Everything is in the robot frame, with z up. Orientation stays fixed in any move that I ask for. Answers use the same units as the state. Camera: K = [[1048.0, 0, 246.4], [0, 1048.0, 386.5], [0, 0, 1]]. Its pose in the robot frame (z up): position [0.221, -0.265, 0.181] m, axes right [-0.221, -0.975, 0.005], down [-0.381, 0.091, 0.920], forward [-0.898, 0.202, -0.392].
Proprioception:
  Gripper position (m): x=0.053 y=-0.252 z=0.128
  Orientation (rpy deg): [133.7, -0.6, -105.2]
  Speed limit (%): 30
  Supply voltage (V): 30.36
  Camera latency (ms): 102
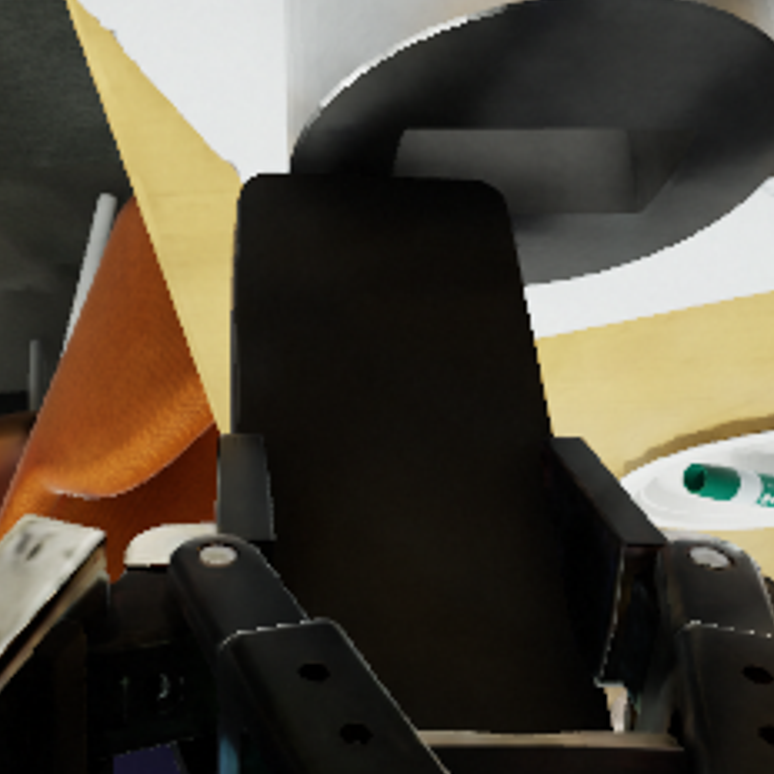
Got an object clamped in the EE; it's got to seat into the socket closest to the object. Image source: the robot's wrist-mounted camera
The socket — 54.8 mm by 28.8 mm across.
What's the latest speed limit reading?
30%
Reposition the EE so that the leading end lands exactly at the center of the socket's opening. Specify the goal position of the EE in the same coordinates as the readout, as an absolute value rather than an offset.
x=0.056 y=-0.286 z=0.125
